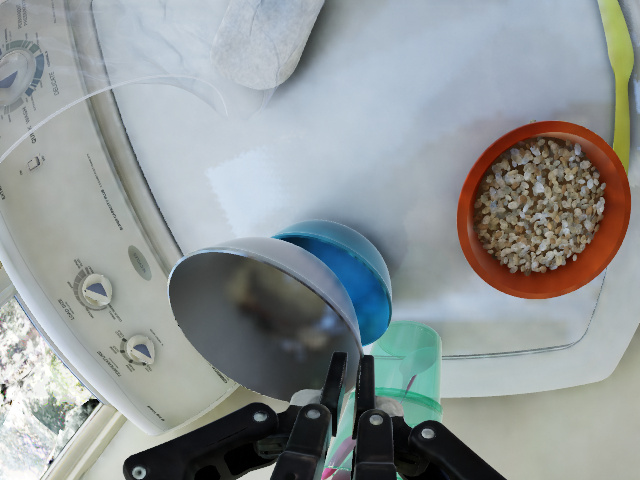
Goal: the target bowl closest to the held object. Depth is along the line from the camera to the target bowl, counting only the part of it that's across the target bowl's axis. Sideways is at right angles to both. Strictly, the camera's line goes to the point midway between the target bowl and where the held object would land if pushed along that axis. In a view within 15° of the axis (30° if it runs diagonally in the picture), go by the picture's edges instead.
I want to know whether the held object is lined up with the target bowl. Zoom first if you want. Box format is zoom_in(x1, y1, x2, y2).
zoom_in(130, 110, 430, 410)
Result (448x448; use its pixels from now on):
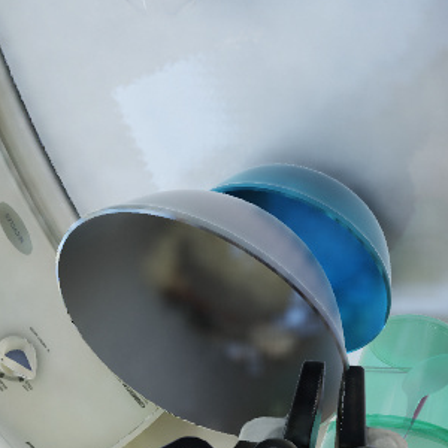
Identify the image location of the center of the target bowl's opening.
[275, 285]
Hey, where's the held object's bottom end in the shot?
[234, 268]
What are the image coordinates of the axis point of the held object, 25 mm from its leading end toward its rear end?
[211, 304]
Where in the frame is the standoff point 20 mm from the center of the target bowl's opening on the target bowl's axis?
[259, 314]
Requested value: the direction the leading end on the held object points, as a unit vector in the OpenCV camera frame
[0.28, -0.45, 0.85]
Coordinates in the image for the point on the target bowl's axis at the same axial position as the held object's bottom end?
[267, 300]
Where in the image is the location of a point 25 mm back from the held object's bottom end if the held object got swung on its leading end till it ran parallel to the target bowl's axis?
[208, 306]
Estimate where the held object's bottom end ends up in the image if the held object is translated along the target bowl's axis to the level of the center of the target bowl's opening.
[244, 253]
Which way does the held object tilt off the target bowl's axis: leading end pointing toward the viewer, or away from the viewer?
Away
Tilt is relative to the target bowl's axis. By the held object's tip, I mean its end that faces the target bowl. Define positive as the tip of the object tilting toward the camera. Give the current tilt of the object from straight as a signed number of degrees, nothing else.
-6
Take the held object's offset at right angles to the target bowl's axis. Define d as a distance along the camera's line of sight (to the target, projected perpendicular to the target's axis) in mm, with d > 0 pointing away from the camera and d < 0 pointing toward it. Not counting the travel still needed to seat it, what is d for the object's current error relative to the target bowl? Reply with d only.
-8
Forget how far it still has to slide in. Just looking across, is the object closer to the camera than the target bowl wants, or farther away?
closer
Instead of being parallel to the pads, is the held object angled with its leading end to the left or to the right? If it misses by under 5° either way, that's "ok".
Right
